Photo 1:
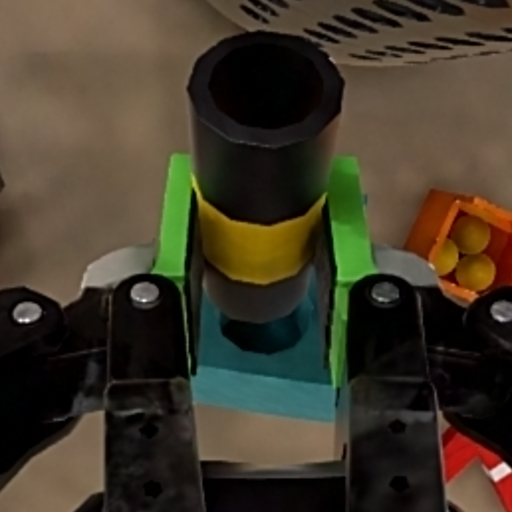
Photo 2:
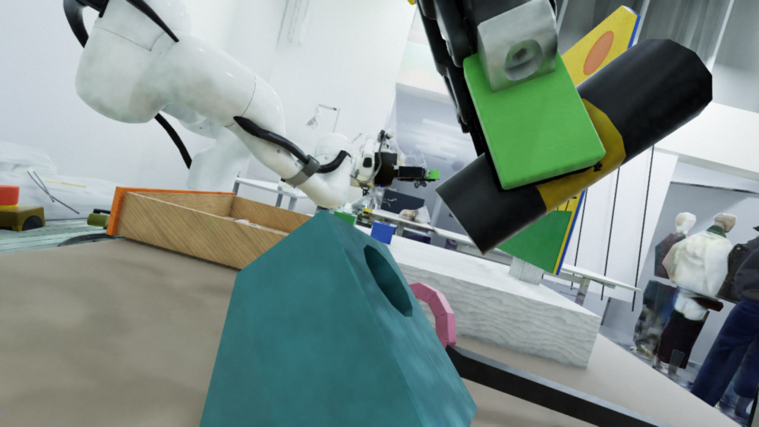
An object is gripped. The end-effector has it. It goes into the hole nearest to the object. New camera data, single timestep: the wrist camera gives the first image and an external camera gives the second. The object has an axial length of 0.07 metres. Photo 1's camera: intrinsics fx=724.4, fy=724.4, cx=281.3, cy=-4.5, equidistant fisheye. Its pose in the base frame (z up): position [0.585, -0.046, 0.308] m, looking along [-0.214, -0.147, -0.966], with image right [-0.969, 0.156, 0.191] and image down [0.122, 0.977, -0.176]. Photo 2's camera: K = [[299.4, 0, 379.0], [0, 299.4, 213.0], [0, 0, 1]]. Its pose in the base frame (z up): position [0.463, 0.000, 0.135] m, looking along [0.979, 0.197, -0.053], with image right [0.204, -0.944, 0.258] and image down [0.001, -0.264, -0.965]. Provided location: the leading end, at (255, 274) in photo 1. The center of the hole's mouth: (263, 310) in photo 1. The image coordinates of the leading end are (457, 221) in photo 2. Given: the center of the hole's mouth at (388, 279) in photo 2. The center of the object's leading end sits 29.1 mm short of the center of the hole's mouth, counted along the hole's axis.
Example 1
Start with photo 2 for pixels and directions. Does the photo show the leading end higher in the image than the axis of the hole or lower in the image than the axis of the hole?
higher

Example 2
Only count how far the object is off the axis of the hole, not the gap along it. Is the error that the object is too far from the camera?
Yes

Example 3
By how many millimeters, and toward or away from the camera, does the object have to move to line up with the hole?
3.4 mm toward the camera.

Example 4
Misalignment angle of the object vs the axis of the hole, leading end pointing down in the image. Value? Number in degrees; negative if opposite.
+1

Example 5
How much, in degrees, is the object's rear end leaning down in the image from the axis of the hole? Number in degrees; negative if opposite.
-1

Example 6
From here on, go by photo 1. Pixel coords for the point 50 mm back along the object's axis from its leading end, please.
(262, 154)

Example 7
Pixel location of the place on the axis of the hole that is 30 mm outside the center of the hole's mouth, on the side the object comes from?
(267, 259)

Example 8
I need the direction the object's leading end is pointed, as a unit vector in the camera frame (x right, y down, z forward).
[-0.05, 0.75, 0.66]

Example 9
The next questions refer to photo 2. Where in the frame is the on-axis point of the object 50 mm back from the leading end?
(598, 124)

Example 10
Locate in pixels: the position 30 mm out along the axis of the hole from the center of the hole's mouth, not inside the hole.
(466, 228)

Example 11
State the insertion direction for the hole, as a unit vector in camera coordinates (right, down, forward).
[-0.80, 0.57, 0.17]

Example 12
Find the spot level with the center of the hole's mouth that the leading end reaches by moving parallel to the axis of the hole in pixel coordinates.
(385, 269)

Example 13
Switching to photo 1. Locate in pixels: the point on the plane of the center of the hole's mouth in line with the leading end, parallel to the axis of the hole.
(253, 321)

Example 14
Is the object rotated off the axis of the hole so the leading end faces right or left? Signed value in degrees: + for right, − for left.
0
